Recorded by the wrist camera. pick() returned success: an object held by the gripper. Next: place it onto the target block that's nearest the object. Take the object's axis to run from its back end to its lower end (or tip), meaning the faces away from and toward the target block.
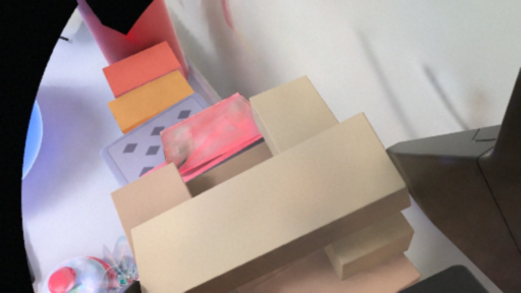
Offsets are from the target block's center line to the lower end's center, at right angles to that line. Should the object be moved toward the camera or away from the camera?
away from the camera
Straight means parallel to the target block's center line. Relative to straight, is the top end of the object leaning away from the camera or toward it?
It leans 4 degrees toward the camera.
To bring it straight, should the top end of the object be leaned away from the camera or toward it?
Lean it 4 degrees away from the camera.
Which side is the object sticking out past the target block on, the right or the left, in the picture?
right
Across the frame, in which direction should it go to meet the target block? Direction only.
left
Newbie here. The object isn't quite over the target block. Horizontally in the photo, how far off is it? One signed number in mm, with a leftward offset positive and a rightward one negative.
-3 mm
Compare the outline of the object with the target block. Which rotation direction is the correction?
Counterclockwise
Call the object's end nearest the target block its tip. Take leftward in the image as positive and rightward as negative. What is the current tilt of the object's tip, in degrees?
-15°
